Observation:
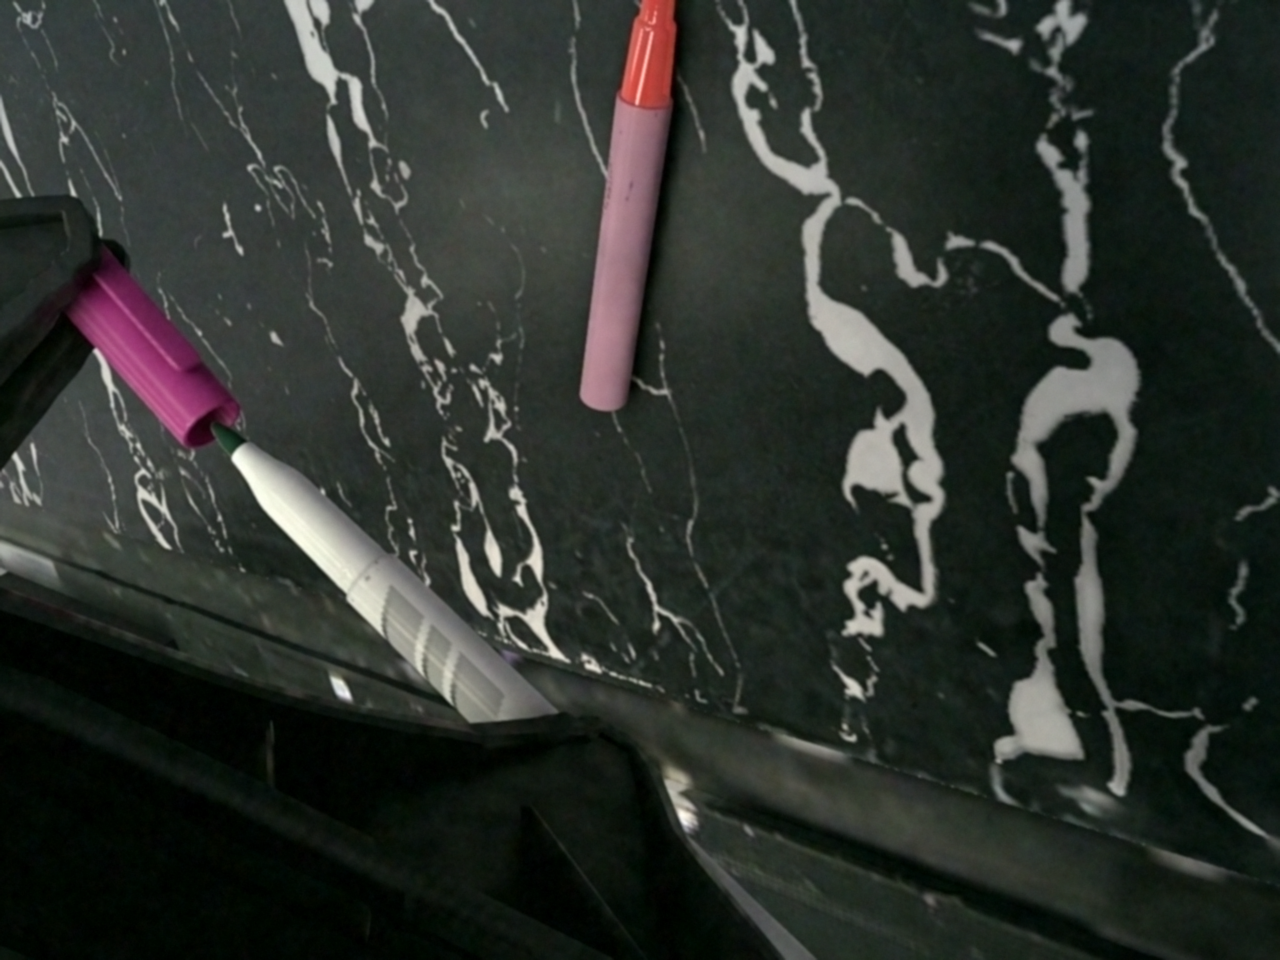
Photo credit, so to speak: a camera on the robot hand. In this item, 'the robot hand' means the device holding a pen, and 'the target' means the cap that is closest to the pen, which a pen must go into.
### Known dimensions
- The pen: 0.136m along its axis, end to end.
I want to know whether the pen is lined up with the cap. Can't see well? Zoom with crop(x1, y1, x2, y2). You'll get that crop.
crop(160, 360, 400, 600)
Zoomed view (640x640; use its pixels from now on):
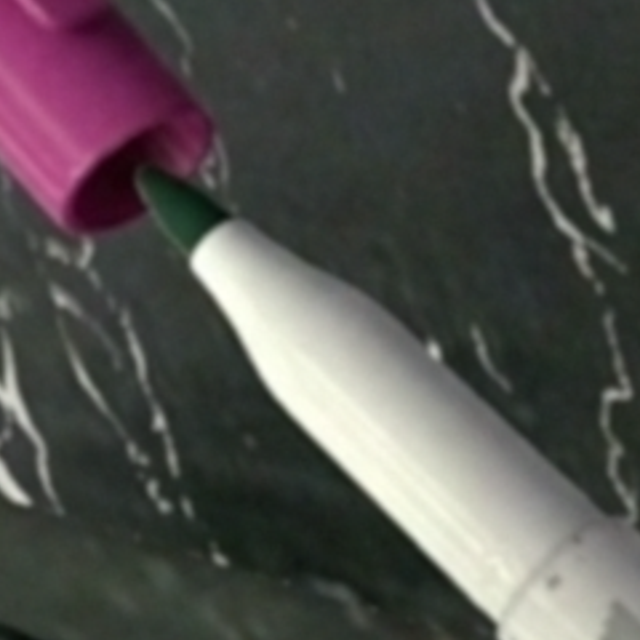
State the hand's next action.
Swing the pen's rear end 4° left, pivoting on its leading end. Then push it straight in.
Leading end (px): [141, 168]
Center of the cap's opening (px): [139, 174]
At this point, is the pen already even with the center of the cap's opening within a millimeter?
Yes
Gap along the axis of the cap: 0.2 mm
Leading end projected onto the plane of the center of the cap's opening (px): [138, 165]
